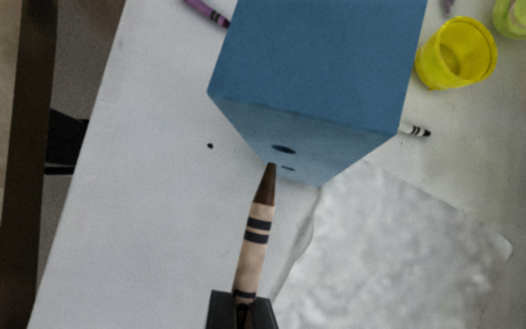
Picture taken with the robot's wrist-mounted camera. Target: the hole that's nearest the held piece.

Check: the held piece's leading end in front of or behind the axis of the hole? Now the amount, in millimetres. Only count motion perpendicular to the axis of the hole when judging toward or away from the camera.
In front, 8.1 mm
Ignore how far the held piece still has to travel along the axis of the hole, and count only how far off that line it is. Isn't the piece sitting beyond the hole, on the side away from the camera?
No
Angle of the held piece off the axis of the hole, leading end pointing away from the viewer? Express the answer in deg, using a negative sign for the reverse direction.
1
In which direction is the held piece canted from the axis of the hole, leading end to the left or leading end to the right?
Left
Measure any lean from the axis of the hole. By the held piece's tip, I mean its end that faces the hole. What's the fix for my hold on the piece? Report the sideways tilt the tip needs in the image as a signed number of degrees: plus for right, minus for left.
4°
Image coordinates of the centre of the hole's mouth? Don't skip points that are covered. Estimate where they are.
(283, 149)
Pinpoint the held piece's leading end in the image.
(272, 163)
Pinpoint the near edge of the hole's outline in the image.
(284, 146)
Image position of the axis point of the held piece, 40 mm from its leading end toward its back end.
(244, 288)
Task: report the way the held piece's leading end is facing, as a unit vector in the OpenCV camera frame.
[0.22, -0.97, 0.13]
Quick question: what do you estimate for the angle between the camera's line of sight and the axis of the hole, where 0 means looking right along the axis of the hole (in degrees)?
78°
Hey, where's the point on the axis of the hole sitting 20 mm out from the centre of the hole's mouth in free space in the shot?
(268, 202)
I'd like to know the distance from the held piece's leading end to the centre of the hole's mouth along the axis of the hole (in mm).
7.1 mm
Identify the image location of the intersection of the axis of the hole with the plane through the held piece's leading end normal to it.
(278, 167)
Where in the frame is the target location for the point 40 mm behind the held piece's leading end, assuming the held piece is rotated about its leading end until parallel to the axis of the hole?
(236, 285)
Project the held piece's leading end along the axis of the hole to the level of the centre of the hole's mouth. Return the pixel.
(278, 142)
